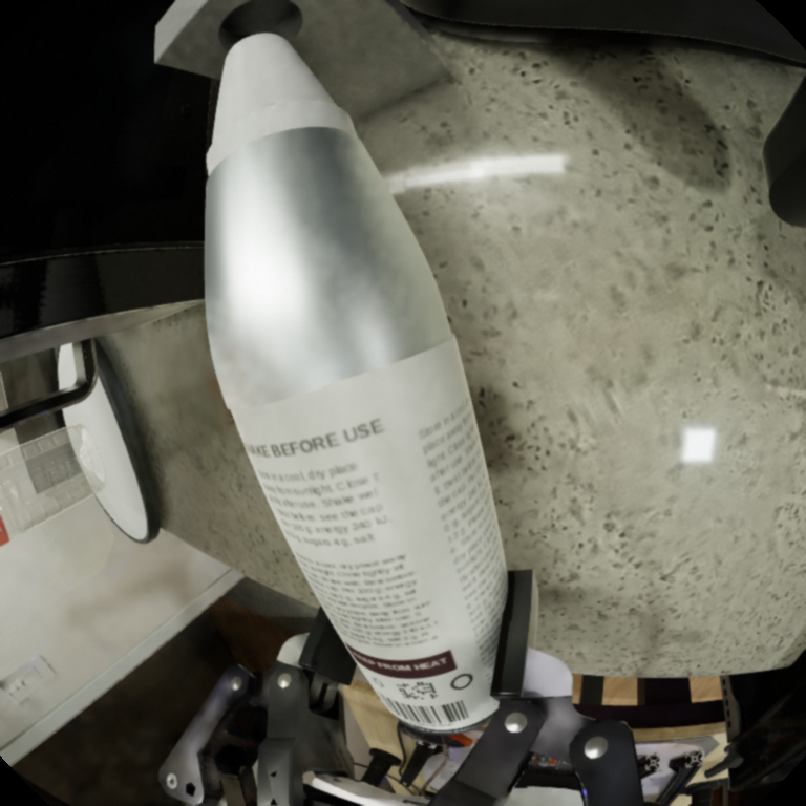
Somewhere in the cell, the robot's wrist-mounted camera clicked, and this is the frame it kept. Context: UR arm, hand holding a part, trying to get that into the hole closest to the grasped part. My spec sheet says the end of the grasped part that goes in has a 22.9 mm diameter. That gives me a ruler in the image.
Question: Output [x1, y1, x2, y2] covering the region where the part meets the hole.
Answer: [80, 0, 490, 410]
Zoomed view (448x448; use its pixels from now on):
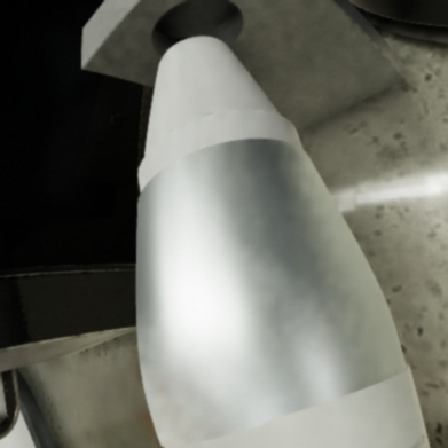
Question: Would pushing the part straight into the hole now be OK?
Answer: Not yet. Tilt the part's tail end 3° towards the camera, pivoting on its leading end. Move the part 2.4 mm right and 3.2 mm towards the camera. Then guide it straight in.
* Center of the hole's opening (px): (197, 30)
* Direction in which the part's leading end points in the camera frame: [-0.27, -0.93, -0.23]
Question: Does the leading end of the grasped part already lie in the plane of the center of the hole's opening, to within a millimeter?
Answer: No
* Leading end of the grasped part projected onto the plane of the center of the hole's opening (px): (190, 41)
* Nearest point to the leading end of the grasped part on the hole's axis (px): (200, 44)
